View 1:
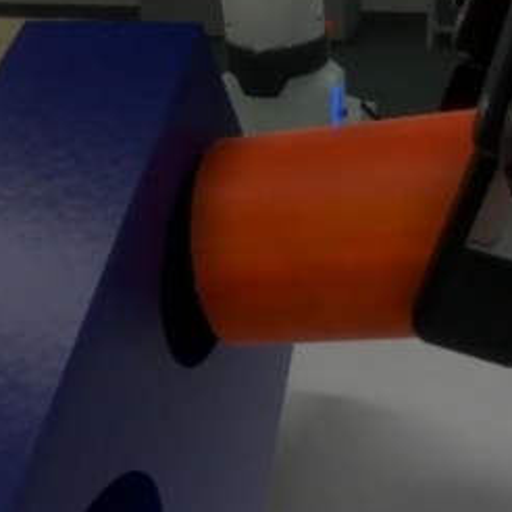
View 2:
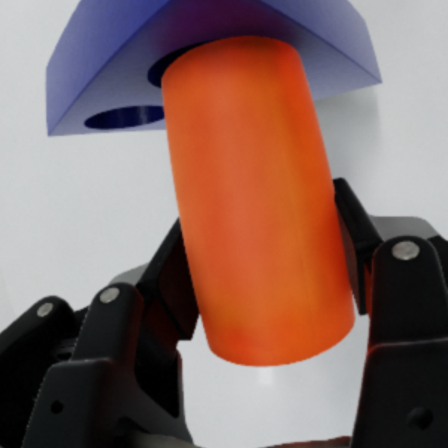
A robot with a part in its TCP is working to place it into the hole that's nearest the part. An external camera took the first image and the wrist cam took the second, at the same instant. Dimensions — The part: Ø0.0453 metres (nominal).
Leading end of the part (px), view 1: [232, 239]
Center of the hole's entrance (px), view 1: [208, 255]
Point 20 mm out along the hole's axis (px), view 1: [296, 263]
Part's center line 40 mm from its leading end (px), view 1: [411, 225]
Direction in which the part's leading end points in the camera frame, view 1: [-0.97, 0.11, 0.20]
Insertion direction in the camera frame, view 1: [-0.98, -0.05, 0.20]
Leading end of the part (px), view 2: [231, 76]
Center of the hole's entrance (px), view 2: [217, 69]
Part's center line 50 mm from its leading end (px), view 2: [262, 233]
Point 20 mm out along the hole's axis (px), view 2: [226, 127]
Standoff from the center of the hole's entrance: 4.0 mm
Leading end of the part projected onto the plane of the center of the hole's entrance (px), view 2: [230, 65]
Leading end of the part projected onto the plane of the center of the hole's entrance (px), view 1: [215, 238]

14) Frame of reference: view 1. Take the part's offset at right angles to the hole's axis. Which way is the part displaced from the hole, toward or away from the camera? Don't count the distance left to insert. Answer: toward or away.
away

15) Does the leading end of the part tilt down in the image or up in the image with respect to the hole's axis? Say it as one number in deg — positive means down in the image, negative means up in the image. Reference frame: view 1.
9

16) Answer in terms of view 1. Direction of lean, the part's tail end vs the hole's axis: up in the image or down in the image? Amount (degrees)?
Up, 9 degrees

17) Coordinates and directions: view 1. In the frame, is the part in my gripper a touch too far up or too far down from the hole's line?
up

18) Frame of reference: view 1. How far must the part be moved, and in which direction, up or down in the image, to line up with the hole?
3.9 mm down

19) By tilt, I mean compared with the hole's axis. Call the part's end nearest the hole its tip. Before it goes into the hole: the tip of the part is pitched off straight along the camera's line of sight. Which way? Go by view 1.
Away from the lens
